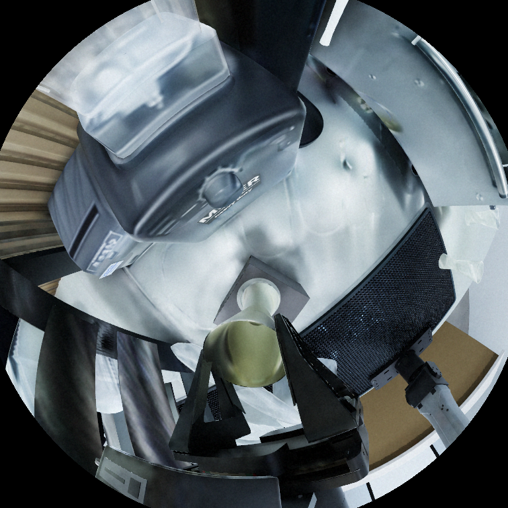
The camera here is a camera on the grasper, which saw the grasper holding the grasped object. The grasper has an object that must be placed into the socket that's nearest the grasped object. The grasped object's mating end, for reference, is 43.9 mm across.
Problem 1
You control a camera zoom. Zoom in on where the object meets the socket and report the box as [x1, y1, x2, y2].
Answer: [180, 230, 330, 380]
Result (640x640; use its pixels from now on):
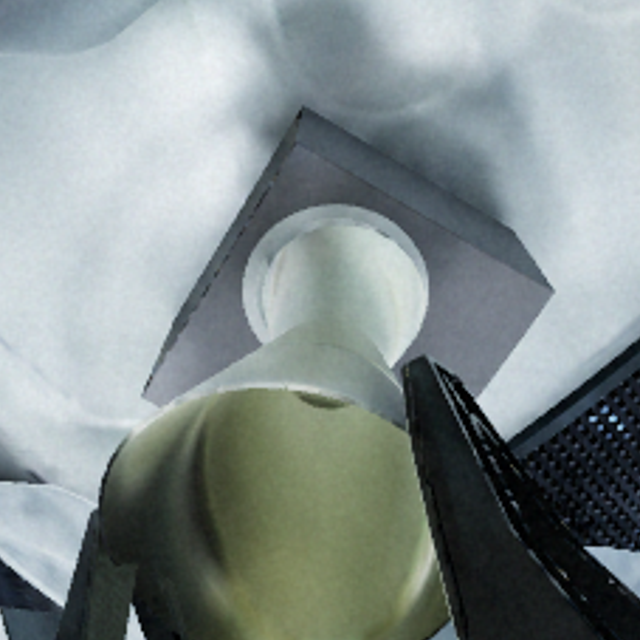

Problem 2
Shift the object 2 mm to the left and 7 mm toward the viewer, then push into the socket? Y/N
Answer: No. That move goes the wrong way. Swing the object's tail end 6 degrees to the right, pivoting on its leading end. Move the object 2 mm to the left and 7 mm away from the viewer. Then push it straight in.
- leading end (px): (343, 302)
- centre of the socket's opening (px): (335, 294)
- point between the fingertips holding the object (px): (257, 464)
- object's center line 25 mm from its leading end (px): (333, 344)
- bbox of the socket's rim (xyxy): [256, 218, 415, 364]
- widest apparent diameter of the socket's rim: 159 px
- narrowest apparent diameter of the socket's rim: 146 px
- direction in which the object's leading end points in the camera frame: [0.13, -0.17, 0.98]
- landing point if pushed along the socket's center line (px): (341, 271)
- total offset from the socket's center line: 7 mm
